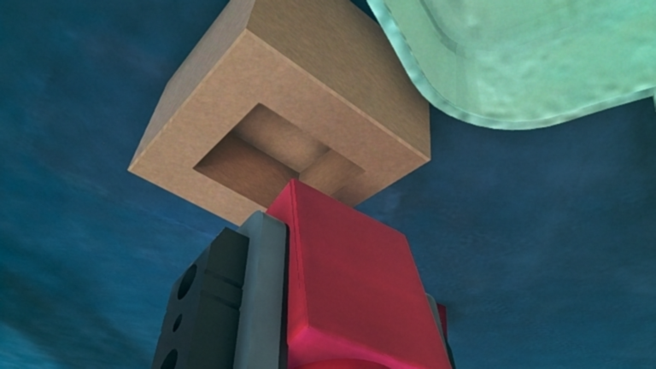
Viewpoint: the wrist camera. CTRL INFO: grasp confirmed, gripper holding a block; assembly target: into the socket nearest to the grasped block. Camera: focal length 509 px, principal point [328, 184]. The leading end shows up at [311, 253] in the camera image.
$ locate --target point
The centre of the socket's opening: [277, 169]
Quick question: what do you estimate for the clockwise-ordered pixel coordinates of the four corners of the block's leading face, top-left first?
[291, 176], [406, 235], [326, 315], [215, 272]
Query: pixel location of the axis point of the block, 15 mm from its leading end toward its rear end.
[317, 304]
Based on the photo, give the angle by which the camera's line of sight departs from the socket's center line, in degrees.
51
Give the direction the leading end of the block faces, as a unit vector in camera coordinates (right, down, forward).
[-0.11, -0.59, 0.80]
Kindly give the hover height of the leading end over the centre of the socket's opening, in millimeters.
22.6
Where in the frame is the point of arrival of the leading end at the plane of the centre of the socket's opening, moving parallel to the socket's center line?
[321, 178]
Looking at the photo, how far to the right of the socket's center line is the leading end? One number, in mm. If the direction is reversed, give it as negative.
+11.7
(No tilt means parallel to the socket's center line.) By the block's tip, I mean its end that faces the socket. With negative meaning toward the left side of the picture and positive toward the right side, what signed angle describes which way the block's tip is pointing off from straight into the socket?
-10°
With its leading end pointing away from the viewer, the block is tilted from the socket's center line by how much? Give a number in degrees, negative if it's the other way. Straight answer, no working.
+17
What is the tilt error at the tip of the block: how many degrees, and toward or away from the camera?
17° away from the camera
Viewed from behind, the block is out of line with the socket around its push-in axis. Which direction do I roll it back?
Clockwise
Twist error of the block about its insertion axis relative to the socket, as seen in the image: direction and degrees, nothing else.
counterclockwise 3°
